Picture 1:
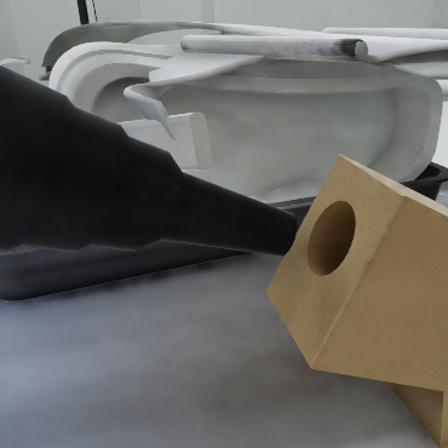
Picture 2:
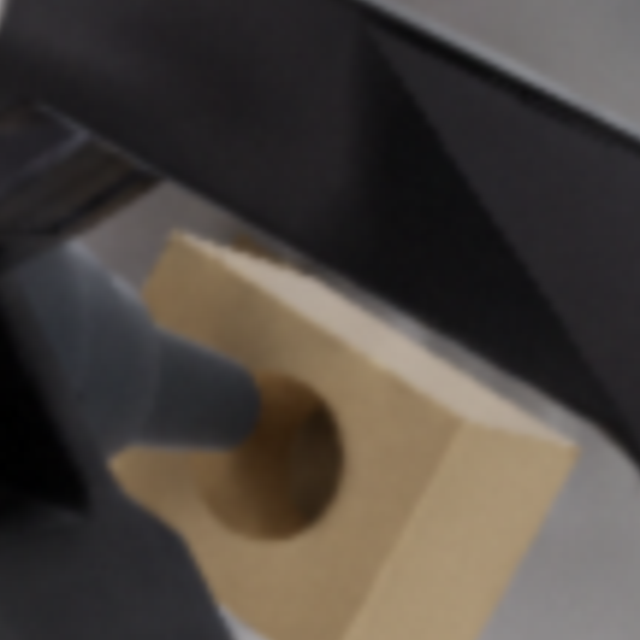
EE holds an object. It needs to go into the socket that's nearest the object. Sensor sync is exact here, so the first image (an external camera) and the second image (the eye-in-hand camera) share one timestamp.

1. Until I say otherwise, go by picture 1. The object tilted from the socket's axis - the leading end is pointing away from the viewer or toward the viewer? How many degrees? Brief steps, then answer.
Leading end at (285, 234)
30 mm back along its center line: (148, 199)
If it were straight, that would be at (154, 188)
The difference has a component of 0.4 px away from the viewer
At about 1.23 px/mm, that's 0.4 / 1.23 = 0.3 mm
Its back end leans asin(0.3 / 30) = 1° that way, so its leading end points toward the viewer
=> toward, 1 degree

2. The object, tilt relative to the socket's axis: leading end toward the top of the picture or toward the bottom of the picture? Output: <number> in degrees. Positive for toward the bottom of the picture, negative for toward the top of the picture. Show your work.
Leading end at (285, 234)
30 mm back along its center line: (148, 199)
If it were straight, that would be at (154, 188)
The difference has a component of 12.8 px toward the bottom of the picture
At about 5.31 px/mm, that's 12.8 / 5.31 = 2.4 mm
Its back end leans asin(2.4 / 30) = 5° that way, so its leading end points toward the top of the picture
=> -5

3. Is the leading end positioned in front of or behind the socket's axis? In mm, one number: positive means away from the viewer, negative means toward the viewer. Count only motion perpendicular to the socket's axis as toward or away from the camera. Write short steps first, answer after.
Picture 1: leading end at (285, 234), socket at (330, 237)
Picture 2: leading end at (219, 404), socket at (266, 455)
Let g be the gap along the axis, d the offset away from picture 1's camera, and s the offset downward in picture 1
s ≈ 2.8 mm
In picture 1 it looks 9.8 mm out along the axis: 0.85 g + 0.53 d - 0.01 s = 9.8
In picture 2 it looks -4.5 mm across the axis (down is positive): -0.99 d - 0.16 s = -4.5
Solving: g = 9.0 mm, d = 4.1 mm
=> 4.1
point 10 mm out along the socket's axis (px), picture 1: (294, 224)
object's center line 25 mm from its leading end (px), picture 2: (97, 374)
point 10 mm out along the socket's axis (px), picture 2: (228, 449)
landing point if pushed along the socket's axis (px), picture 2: (253, 411)
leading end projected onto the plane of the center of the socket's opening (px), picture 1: (317, 245)

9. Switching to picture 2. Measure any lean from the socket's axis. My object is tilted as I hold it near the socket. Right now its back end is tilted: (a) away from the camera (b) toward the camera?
a

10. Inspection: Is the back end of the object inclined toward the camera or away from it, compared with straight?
The back end is inclined 4° away from the camera.
